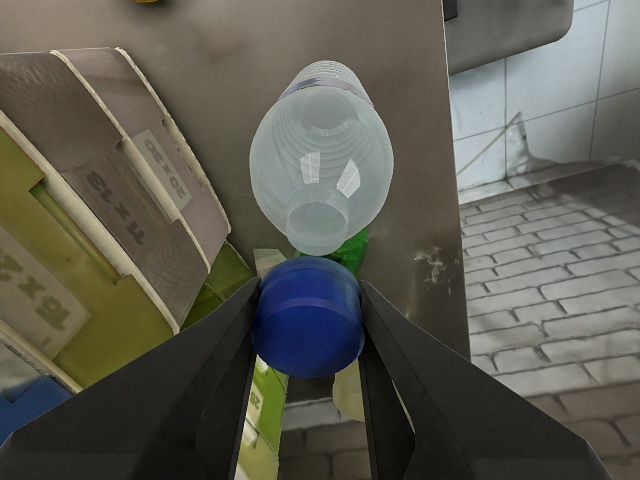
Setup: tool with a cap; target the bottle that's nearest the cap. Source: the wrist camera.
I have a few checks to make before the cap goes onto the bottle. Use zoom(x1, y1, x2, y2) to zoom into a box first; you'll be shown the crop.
zoom(190, 170, 410, 390)
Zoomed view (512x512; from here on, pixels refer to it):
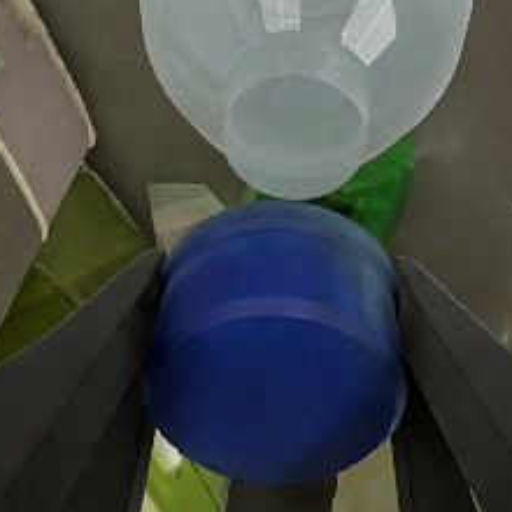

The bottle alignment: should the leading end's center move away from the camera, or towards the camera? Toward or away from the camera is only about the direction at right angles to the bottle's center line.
towards

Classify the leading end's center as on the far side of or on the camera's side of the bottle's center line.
far side

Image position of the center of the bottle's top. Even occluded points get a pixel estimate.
[294, 140]

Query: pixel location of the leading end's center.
[279, 300]

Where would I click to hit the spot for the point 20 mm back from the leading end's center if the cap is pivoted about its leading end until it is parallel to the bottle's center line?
[270, 410]

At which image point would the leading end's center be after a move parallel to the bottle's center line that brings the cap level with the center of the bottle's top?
[289, 175]
